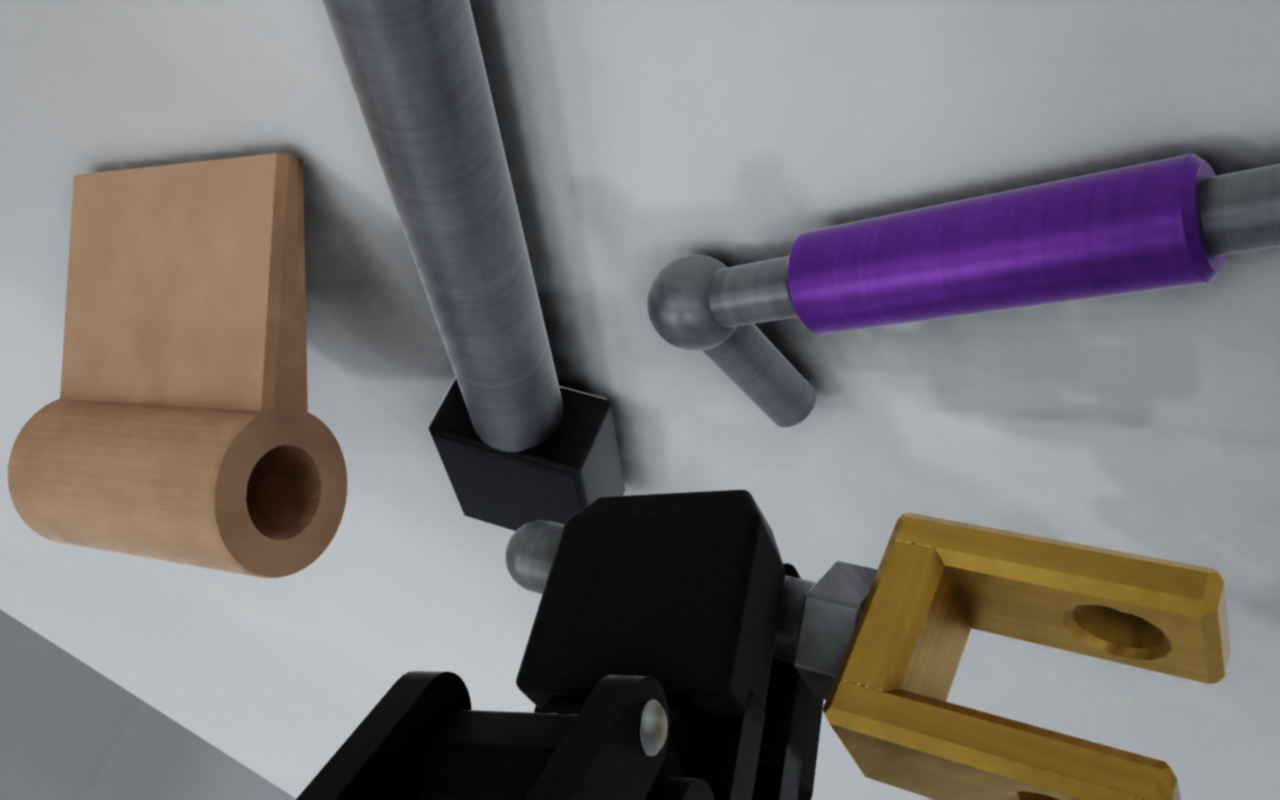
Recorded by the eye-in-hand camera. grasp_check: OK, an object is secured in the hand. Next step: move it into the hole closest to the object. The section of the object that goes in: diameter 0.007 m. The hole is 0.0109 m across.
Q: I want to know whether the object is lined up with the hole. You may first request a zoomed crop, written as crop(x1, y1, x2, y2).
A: crop(150, 230, 650, 730)
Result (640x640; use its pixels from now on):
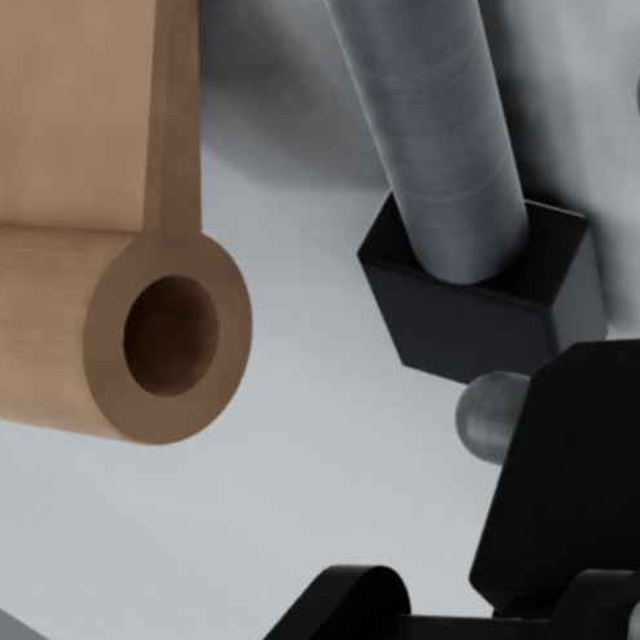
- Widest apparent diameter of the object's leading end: 75 px
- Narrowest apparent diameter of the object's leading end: 47 px
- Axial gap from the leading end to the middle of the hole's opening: 3.39 cm
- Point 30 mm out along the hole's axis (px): (434, 365)
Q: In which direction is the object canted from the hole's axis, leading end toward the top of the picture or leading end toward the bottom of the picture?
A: Up
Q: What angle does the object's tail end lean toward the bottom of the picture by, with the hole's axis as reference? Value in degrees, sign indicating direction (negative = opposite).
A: 5.1
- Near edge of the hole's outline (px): (124, 329)
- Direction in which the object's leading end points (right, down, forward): [-0.82, -0.12, 0.57]
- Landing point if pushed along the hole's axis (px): (164, 369)
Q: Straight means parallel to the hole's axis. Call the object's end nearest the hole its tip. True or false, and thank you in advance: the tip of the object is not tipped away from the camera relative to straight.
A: False
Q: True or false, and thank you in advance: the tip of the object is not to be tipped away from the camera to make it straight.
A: True
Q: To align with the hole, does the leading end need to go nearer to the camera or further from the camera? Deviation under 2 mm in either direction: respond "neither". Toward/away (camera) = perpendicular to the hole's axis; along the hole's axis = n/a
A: neither
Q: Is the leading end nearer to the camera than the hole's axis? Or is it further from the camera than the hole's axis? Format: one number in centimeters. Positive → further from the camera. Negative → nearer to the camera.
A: -0.03
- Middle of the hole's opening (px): (172, 336)
